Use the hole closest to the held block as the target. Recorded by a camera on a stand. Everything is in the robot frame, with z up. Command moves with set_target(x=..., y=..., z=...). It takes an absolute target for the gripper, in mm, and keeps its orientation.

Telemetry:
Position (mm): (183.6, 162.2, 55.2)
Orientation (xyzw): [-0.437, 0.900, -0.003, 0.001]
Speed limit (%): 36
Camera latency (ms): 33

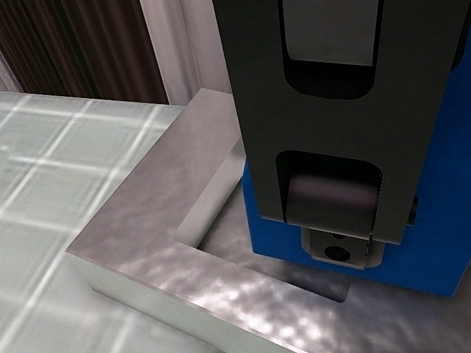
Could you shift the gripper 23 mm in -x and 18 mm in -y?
set_target(x=160.6, y=144.2, z=55.2)
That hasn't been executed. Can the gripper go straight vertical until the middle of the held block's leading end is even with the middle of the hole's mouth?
set_target(x=183.6, y=162.2, z=49.7)
